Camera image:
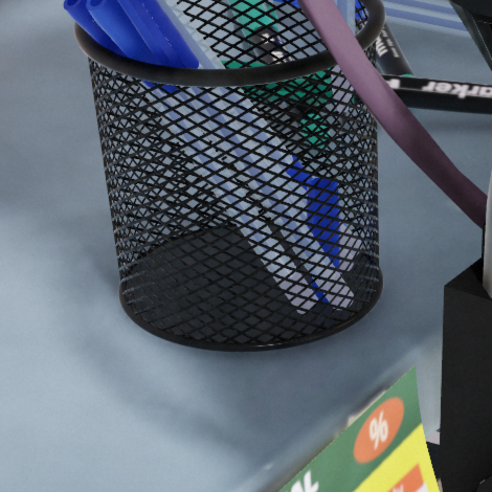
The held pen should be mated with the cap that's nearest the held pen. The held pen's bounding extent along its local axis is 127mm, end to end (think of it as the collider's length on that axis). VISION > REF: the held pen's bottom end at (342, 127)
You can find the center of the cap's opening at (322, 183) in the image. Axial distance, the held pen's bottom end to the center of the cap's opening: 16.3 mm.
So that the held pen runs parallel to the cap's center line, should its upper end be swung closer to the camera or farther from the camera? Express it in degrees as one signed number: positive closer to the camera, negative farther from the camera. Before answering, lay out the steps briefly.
Bottom at (342, 127)
10 mm back along its center line: (342, 98)
If it were straight, that would be at (341, 97)
The difference has a component of 0.7 px closer to the camera
At about 1.36 px/mm, that's 0.7 / 1.36 = 0.5 mm
Its upper end leans asin(0.5 / 10) = 3° that way, so its bottom points farther from the camera
Answer: -3
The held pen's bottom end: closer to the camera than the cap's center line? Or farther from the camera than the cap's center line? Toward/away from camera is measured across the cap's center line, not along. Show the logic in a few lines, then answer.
Bottom at (342, 127), cap at (322, 183)
Gap along the axis ≈ 16.3 mm
Pushed straight in, it lands at (344, 176)
Its miss has a component of 5.6 px farther from the camera
Scale that way ≈ 1.43 px/mm
Offset = 5.6 / 1.43 = 3.9 mm
Answer: farther
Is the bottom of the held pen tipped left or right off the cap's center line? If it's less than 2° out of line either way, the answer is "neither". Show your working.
Bottom at (342, 127)
10 mm back along its center line: (342, 98)
If it were straight, that would be at (341, 97)
The difference has a component of 0.7 px right
At about 3.35 px/mm, that's 0.7 / 3.35 = 0.2 mm
Its upper end leans asin(0.2 / 10) = 1° that way, so its bottom points left
Answer: neither
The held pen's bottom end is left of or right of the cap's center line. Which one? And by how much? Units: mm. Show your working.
Bottom at (342, 127), cap at (322, 183)
Gap along the axis ≈ 16.3 mm
Pushed straight in, it lands at (344, 176)
Its miss has a component of 21.7 px right
Scale that way ≈ 3.31 px/mm
Offset = 21.7 / 3.31 = 6.6 mm
Answer: right, 6.6 mm
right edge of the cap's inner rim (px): (335, 182)
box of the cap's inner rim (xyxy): [310, 177, 335, 188]
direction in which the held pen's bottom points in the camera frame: [0.03, 0.86, 0.51]
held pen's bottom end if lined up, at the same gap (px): (321, 133)
